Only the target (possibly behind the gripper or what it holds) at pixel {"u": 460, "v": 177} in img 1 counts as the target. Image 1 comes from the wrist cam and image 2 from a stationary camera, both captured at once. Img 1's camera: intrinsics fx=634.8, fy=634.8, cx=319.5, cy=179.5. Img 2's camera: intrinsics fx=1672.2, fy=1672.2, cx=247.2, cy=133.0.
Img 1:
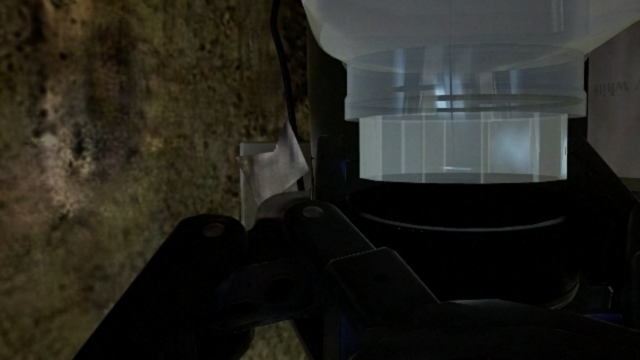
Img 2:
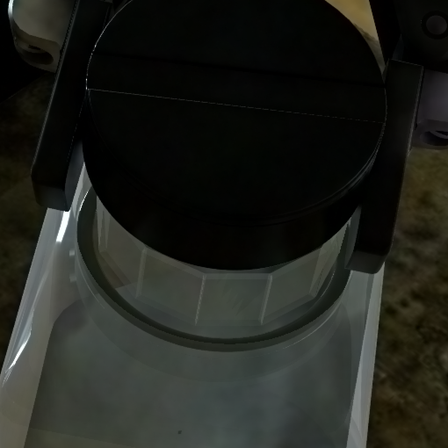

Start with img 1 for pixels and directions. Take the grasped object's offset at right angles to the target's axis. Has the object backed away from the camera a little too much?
No
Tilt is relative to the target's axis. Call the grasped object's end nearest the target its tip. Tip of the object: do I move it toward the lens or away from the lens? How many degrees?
Away from the lens, 8°
